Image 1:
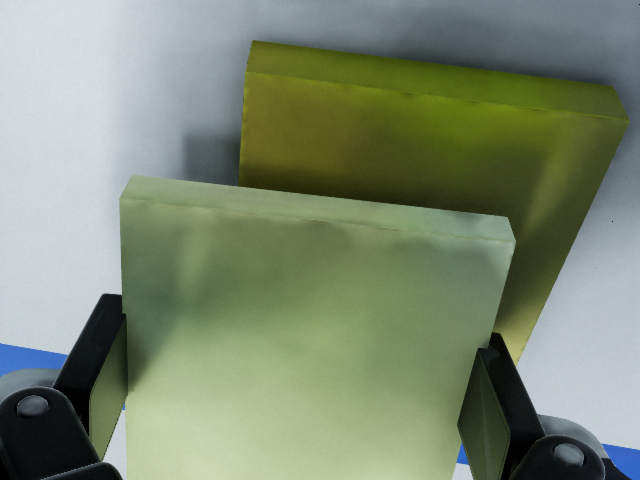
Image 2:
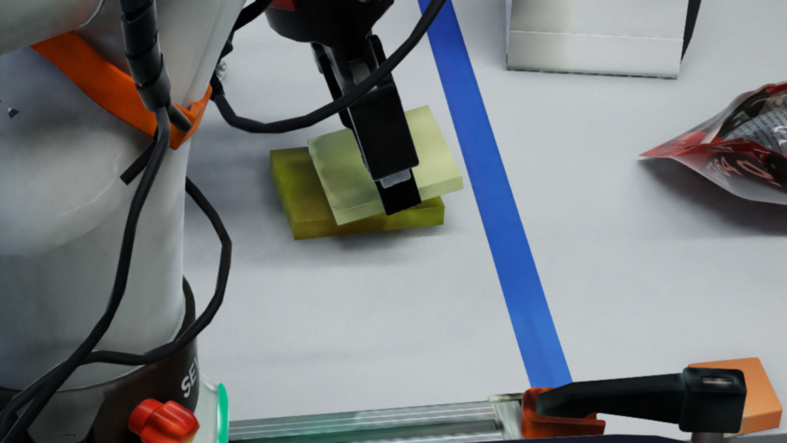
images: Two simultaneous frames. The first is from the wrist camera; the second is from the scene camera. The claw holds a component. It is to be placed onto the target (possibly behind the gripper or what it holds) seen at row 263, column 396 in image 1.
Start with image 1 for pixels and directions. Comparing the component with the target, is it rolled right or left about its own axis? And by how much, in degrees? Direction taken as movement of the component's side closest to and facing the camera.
Left, 0.5 deg
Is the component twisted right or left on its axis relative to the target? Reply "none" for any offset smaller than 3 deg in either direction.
none
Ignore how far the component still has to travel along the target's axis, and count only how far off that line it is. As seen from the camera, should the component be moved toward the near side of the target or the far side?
near
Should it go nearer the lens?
Yes
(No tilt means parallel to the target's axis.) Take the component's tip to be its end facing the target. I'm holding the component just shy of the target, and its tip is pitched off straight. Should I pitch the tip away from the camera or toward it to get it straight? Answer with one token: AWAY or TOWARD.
TOWARD
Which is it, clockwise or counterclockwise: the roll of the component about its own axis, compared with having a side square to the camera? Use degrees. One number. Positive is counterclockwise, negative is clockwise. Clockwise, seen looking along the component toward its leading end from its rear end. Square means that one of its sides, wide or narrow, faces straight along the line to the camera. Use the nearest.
-3.8
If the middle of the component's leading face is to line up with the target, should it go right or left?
Right
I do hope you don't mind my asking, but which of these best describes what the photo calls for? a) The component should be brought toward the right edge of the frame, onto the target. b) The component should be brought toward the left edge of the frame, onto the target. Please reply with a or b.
a
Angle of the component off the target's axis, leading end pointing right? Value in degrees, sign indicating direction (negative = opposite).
-1.4
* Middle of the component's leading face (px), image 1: (303, 345)
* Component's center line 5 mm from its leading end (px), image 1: (303, 359)
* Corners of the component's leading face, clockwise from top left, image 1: (131, 174), (512, 217), (439, 479), (133, 450)
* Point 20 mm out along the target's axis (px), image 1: (400, 327)
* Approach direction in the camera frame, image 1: [0.03, -0.66, 0.75]
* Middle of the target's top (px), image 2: (356, 177)
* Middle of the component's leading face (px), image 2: (385, 170)
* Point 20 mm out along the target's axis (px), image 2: (357, 149)
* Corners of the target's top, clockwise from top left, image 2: (269, 149), (413, 135), (445, 206), (294, 222)
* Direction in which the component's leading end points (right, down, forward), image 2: [0.16, 0.77, 0.62]
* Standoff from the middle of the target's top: 16.9 mm
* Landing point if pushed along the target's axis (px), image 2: (383, 193)
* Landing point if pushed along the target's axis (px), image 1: (307, 291)
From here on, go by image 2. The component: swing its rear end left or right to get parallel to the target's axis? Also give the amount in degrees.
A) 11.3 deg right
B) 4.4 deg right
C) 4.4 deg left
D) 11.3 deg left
A
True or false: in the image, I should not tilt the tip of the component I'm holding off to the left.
False
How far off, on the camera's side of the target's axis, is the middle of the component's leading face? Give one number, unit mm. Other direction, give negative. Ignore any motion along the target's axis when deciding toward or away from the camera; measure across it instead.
15.9
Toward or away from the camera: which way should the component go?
Away from the camera
